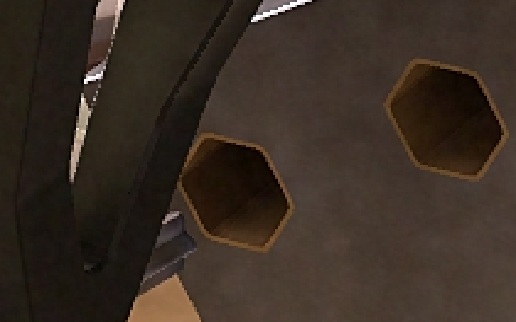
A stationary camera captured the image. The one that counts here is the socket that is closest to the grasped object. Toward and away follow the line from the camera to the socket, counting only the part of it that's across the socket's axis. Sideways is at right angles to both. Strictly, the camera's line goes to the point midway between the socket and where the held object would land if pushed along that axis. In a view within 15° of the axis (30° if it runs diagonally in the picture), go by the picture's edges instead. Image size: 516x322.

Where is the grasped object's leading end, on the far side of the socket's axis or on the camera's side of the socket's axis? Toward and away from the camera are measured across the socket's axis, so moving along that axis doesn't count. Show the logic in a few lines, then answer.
Leading end at (169, 236), socket at (234, 192)
Gap along the axis ≈ 21.6 mm
Pushed straight in, it lands at (268, 156)
Its miss has a component of 49.3 px towards the camera
Scale that way ≈ 6.43 px/mm
Offset = 49.3 / 6.43 = 7.7 mm
Final answer: camera's side
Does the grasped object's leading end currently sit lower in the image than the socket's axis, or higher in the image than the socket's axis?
higher
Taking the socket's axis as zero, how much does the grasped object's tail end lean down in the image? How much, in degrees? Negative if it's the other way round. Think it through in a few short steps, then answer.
Leading end at (169, 236)
10 mm back along its center line: (118, 266)
If it were straight, that would be at (121, 274)
The difference has a component of 8.6 px up in the image
At about 8.94 px/mm, that's 8.6 / 8.94 = 1.0 mm
Its tail end leans asin(1.0 / 10) = 6° that way, so its leading end points down in the image
Final answer: -6
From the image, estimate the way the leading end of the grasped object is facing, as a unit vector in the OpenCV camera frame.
[0.50, -0.32, 0.80]
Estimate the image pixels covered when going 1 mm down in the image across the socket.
8.6
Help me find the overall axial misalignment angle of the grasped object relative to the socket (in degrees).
6
